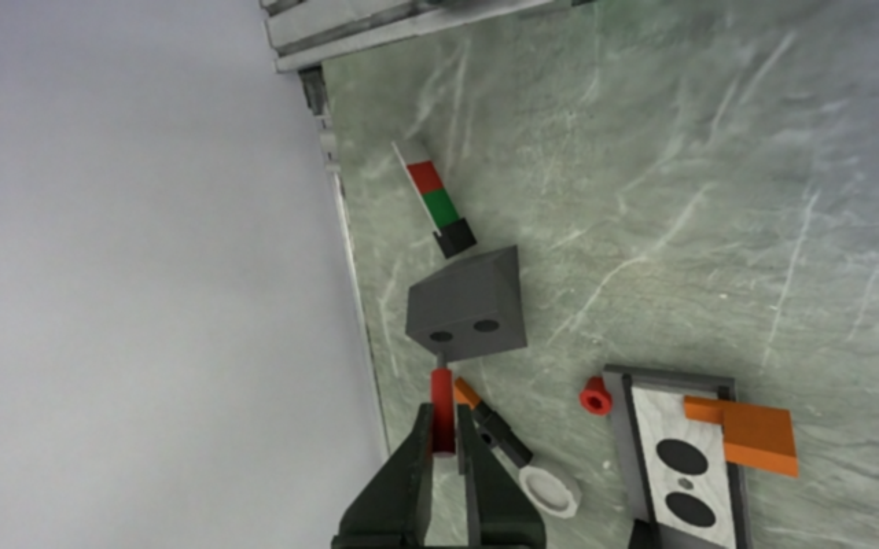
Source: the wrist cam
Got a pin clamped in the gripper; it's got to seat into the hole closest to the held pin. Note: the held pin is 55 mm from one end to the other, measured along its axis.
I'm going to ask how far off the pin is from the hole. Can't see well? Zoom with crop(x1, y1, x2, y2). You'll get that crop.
crop(360, 290, 500, 430)
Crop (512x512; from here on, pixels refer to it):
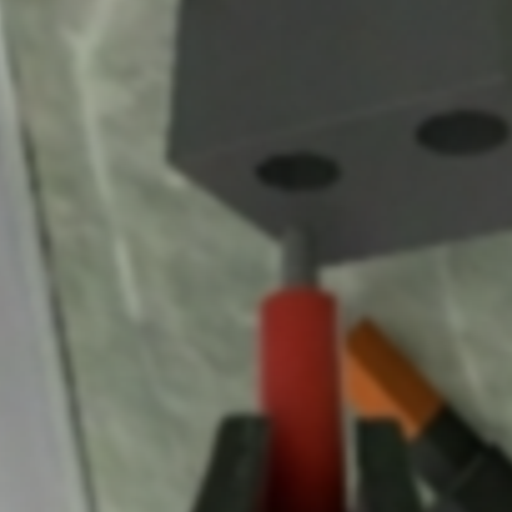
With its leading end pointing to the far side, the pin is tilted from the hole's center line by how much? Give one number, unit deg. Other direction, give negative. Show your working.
If it were straight, the pin would be seen about 66° from end-on
It's seen about 63° from end-on
Its rear end leans 66 - 63 = 3° to the near side, so its leading end points to the far side
Answer: +3
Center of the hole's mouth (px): (298, 172)
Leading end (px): (299, 227)
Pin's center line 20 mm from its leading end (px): (301, 348)
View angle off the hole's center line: 64°
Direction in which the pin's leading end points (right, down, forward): [-0.01, -0.76, 0.65]
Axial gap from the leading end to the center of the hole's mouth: 10.4 mm
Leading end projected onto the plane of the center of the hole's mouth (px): (300, 168)
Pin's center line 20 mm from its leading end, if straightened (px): (298, 351)
